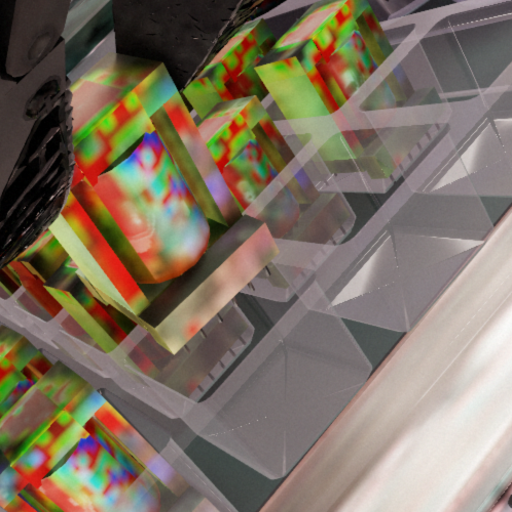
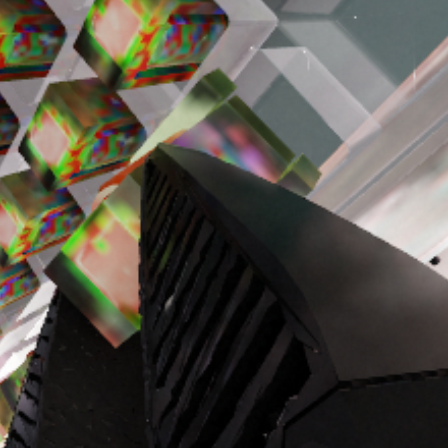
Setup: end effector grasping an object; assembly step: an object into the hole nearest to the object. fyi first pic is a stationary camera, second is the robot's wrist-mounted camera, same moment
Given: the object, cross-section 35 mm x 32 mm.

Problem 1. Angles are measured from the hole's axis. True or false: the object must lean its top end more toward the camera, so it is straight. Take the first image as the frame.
False
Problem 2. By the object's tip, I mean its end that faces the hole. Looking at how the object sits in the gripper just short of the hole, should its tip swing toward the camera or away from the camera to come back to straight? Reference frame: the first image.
Its tip should swing 13° toward the camera.
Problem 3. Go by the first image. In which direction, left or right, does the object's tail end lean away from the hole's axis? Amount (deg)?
Right, 5°
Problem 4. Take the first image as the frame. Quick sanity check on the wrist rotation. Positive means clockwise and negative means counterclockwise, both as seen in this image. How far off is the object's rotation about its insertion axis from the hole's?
4°
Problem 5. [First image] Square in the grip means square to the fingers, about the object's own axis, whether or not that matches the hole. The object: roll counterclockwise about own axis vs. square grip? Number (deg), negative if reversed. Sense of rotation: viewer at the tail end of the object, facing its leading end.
-5
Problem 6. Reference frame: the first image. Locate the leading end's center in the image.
(189, 289)
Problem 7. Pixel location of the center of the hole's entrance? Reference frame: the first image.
(212, 321)
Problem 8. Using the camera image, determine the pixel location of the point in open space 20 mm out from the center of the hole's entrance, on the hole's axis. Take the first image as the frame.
(164, 263)
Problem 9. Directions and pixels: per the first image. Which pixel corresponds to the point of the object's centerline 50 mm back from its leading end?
(79, 120)
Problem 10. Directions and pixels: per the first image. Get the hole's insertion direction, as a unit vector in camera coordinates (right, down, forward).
[0.61, 0.65, 0.45]
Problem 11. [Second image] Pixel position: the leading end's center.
(236, 152)
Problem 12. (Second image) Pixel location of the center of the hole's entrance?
(256, 144)
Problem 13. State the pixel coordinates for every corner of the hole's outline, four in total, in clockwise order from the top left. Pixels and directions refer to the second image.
(251, 41), (355, 153), (260, 241), (177, 137)
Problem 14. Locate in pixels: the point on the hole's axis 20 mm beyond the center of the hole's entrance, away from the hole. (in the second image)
(214, 161)
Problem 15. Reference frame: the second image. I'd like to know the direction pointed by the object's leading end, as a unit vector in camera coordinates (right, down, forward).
[0.36, -0.33, 0.87]
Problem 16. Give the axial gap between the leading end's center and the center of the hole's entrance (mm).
11 mm
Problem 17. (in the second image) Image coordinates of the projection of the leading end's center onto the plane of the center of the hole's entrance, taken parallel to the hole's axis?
(257, 143)
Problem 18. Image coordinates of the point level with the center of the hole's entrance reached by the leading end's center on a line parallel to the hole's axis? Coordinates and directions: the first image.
(213, 320)
